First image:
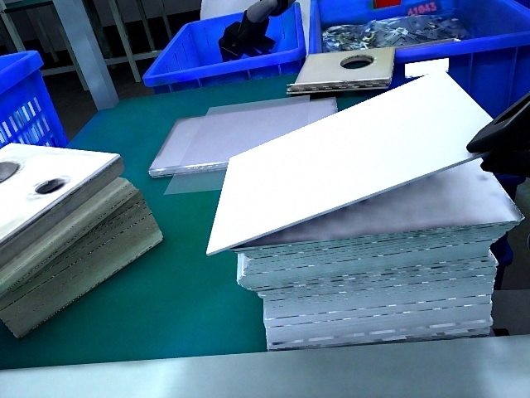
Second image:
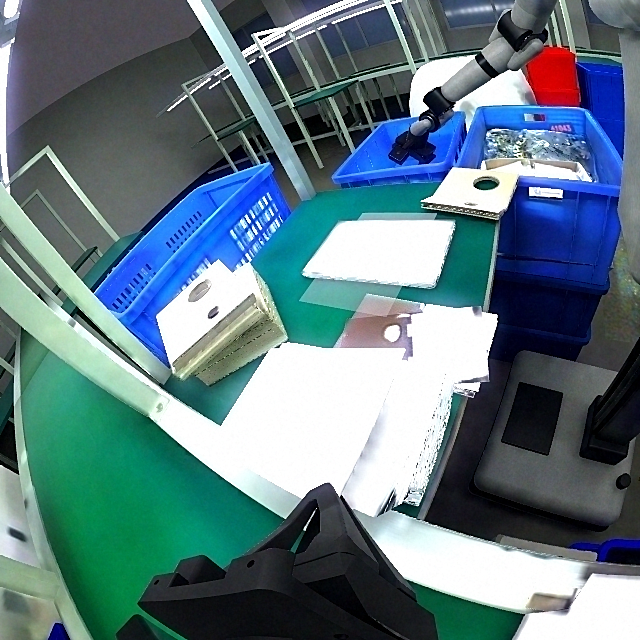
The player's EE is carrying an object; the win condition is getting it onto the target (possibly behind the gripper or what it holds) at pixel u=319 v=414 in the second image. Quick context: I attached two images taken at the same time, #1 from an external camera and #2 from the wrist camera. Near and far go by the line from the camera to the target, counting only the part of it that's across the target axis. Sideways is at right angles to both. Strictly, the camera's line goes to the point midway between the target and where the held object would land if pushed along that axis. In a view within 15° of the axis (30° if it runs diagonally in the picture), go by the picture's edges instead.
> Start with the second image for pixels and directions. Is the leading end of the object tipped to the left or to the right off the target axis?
Right
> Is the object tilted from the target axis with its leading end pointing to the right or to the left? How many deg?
3 deg right
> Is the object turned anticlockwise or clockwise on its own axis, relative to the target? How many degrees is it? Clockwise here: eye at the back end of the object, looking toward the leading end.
1 deg anticlockwise
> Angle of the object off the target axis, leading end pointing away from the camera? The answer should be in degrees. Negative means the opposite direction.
-15
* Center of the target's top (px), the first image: (354, 178)
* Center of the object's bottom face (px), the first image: (337, 154)
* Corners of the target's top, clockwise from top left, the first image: (241, 151), (458, 123), (525, 219), (220, 250)
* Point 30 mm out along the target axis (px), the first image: (350, 135)
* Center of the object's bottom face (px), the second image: (291, 408)
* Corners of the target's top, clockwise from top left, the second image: (283, 341), (436, 374), (377, 519), (223, 439)
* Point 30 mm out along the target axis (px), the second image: (303, 397)
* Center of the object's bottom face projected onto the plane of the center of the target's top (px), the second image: (305, 420)
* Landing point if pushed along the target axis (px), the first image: (340, 188)
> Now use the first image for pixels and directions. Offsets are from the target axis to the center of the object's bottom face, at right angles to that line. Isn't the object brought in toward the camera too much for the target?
Yes
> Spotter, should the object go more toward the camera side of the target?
No
